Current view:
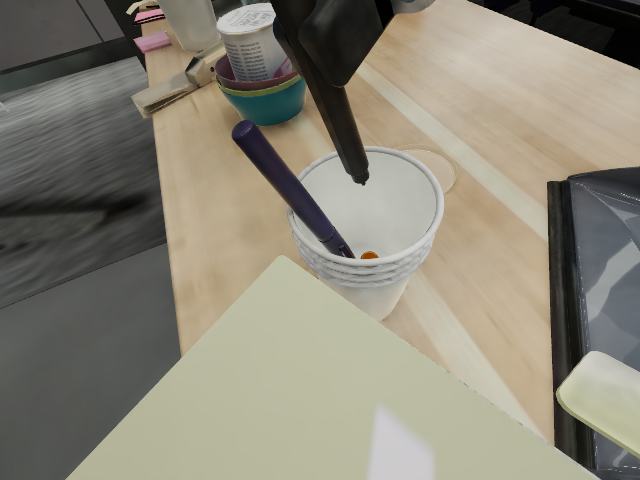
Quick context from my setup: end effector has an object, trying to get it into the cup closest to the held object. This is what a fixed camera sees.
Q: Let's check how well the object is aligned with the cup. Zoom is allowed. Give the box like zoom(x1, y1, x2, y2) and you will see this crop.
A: zoom(180, 40, 460, 320)
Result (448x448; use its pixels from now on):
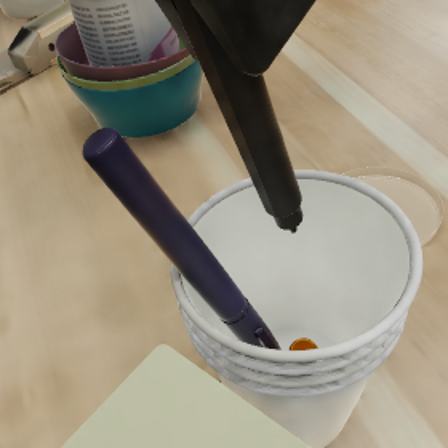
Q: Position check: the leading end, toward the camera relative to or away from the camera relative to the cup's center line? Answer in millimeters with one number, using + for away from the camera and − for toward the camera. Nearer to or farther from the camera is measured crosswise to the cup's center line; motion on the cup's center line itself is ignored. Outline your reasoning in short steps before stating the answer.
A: Leading end at x=294, y=231, cup at x=291, y=250
Gap along the axis ≈ 4.6 mm
Pushed straight in, it lands at x=294, y=241
Its miss has a component of 8.6 px away from the camera
Scale that way ≈ 2.29 px/mm
Offset = 8.6 / 2.29 = 3.8 mm
=> 3.8
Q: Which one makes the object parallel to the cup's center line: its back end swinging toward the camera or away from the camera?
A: Away
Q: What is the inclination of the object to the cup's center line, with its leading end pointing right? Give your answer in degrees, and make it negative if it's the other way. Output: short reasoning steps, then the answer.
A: Leading end at x=294, y=231
50 mm back along its center line: x=246, y=105
If it were straight, that would be at x=294, y=72
The difference has a component of 47.5 px left
At about 4.45 px/mm, that's 47.5 / 4.45 = 10.7 mm
Its back end leans asin(10.7 / 50) = 12° that way, so its leading end points right
=> 12
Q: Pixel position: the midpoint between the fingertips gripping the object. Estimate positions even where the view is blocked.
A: x=204, y=31
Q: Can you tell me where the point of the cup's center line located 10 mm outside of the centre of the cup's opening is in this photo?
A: x=291, y=227
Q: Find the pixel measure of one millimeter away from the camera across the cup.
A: 2.3
